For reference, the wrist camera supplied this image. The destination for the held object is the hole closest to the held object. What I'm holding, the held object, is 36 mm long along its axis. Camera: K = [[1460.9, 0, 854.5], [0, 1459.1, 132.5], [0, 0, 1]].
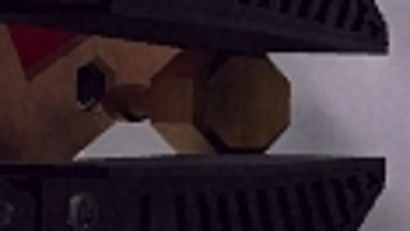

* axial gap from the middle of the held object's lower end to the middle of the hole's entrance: 4.3 mm

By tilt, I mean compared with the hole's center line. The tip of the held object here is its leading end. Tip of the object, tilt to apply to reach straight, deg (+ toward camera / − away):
26.0°
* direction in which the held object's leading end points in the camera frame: [-0.82, -0.01, 0.57]
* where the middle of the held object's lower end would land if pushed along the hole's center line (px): (83, 102)
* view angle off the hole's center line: 53.7°
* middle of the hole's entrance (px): (96, 87)
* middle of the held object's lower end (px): (109, 102)
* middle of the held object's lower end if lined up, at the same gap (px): (121, 88)
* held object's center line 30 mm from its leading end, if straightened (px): (290, 109)

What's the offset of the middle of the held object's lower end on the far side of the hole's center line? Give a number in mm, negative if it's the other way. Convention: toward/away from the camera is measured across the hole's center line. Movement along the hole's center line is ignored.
-2.8

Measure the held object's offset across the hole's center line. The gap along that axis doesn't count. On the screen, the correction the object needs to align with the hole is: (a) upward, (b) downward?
(a) upward

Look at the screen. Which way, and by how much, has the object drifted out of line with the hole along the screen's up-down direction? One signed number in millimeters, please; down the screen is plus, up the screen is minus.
+2.4 mm
